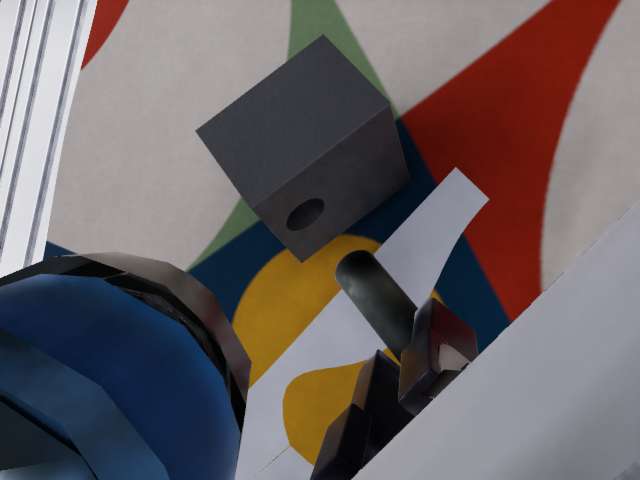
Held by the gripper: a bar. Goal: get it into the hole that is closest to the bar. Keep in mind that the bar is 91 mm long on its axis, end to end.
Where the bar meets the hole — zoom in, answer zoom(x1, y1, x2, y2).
zoom(220, 90, 490, 360)
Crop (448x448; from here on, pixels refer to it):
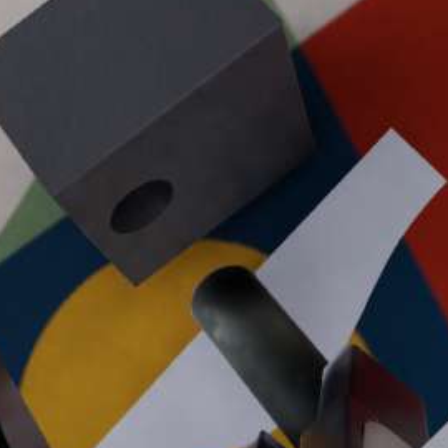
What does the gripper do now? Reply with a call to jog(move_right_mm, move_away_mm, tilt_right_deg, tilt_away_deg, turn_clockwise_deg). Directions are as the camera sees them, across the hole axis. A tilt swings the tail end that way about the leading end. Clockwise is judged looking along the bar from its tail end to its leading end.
jog(-2.1, 1.9, -1, 5, 0)
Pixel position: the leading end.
(211, 280)
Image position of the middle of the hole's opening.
(142, 207)
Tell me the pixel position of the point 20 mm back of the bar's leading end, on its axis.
(267, 350)
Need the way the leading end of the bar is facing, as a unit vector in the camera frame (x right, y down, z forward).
[-0.53, -0.67, 0.52]
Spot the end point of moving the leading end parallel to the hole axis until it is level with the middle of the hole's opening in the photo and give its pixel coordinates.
(147, 198)
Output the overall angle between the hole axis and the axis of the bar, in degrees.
5
